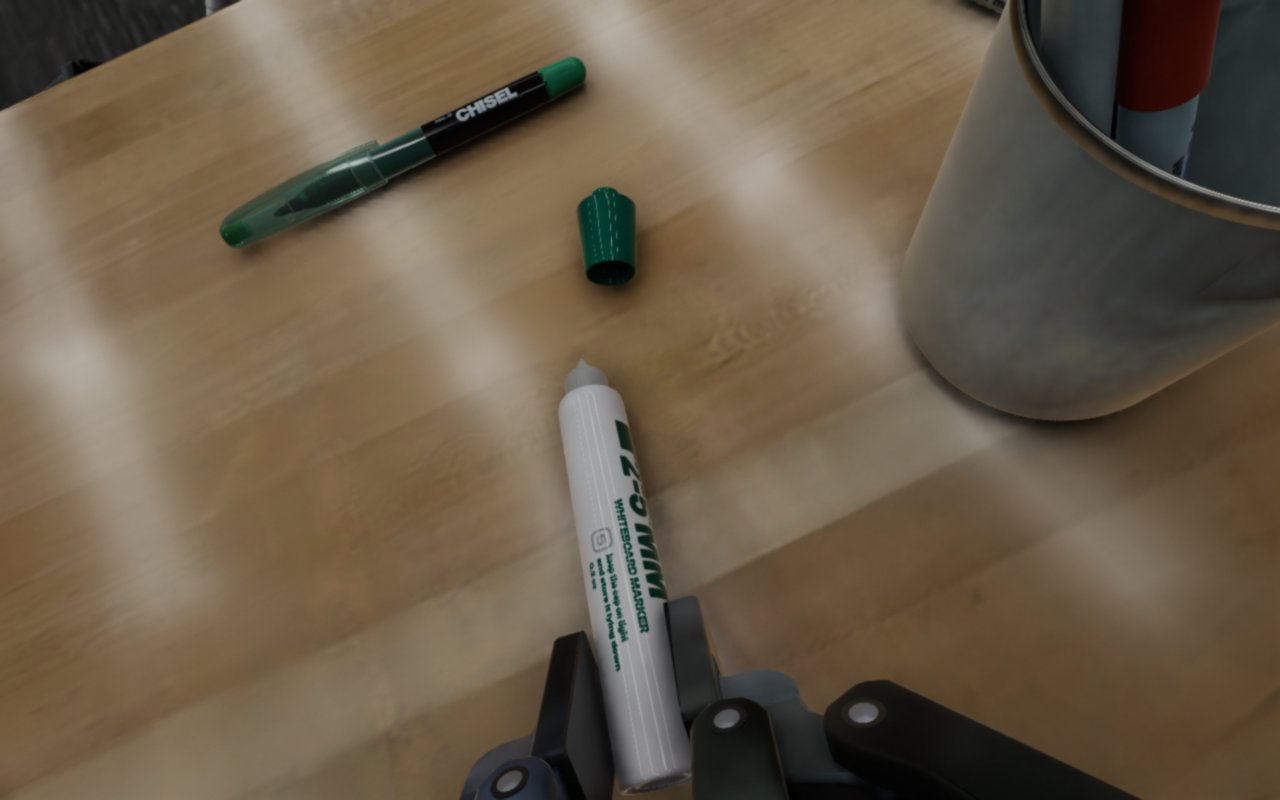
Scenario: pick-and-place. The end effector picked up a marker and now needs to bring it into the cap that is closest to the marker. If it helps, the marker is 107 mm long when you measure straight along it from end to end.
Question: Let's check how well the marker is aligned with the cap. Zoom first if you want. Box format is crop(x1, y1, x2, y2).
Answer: crop(380, 160, 740, 520)
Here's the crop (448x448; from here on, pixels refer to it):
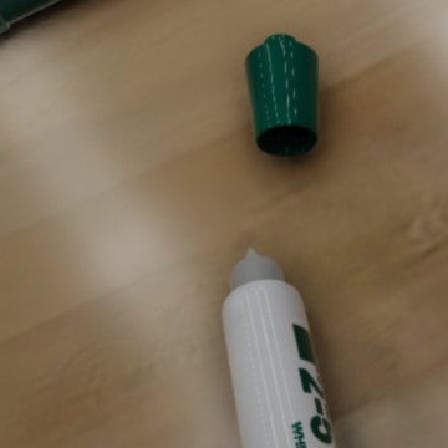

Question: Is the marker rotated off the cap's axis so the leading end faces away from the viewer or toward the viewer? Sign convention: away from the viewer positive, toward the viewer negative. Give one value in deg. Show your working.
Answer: If it were straight, the marker would be seen about 67° from end-on
It's seen about 50° from end-on
Its back end leans 67 - 50 = 17° toward the viewer, so its leading end points away from the viewer
So: 17

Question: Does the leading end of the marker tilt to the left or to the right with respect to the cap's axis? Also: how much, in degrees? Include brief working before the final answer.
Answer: Leading end at (250, 249)
30 mm back along its center line: (272, 359)
If it were straight, that would be at (257, 377)
The difference has a component of 16.5 px to the right
At about 4.76 px/mm, that's 16.5 / 4.76 = 3.5 mm
Its back end leans asin(3.5 / 30) = 7° that way, so its leading end points to the left
So: Left, 7°

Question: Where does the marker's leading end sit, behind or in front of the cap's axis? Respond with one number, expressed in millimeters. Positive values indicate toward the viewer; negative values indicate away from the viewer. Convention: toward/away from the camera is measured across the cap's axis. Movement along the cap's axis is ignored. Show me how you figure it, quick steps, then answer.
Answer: Leading end at (250, 249), cap at (287, 140)
Gap along the axis ≈ 26.3 mm
Pushed straight in, it lands at (245, 147)
Its miss has a component of 4.8 px away from the viewer
Scale that way ≈ 2.16 px/mm
Offset = 4.8 / 2.16 = 2.2 mm
So: -2.2

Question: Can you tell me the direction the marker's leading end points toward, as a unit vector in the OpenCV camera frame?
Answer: [-0.20, -0.79, 0.59]
